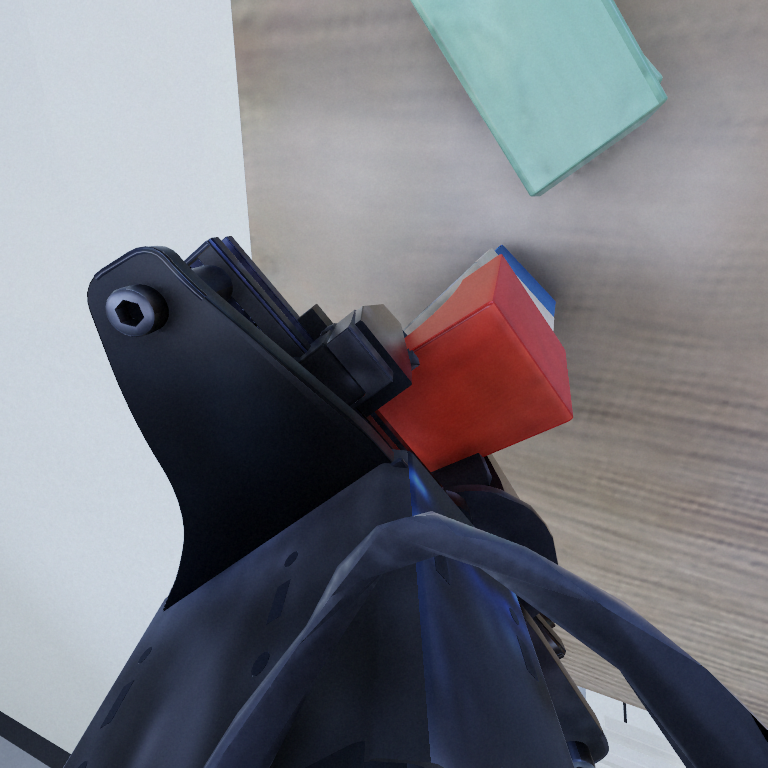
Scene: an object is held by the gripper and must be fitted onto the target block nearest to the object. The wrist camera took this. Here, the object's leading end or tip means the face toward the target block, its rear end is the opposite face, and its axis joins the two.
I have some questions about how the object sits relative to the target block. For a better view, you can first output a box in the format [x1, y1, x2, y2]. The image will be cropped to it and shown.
[240, 140, 680, 580]
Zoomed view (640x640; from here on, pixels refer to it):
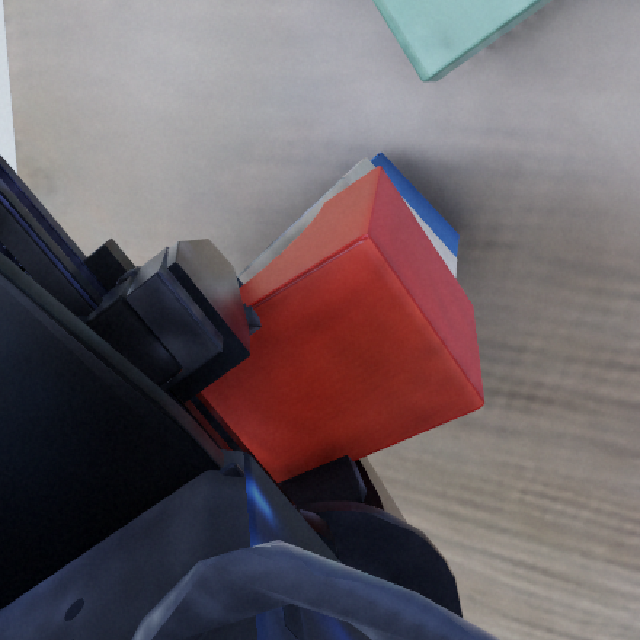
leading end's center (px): [282, 323]
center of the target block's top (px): [277, 340]
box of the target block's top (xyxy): [135, 173, 458, 469]
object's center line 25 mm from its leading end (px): [253, 400]
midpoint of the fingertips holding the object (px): [225, 371]
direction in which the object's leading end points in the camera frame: [0.27, -0.52, 0.81]
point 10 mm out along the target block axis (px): [263, 359]
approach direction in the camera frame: [0.36, -0.37, 0.86]
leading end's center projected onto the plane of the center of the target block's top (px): [290, 313]
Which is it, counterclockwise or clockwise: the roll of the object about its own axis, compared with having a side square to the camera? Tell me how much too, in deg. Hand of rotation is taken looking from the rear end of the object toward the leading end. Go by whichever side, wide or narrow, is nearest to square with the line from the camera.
clockwise, 34.9°
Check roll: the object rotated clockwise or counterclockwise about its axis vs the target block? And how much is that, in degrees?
clockwise, 8.7°
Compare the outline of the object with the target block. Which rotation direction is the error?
Clockwise
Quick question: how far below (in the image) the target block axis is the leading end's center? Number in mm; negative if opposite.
-6
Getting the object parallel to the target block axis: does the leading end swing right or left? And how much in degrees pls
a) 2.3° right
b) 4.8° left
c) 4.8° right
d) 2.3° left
c
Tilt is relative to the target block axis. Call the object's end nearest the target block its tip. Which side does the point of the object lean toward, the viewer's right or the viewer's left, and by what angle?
The viewer's left, 4.8°
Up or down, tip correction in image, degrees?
Down 9.1°
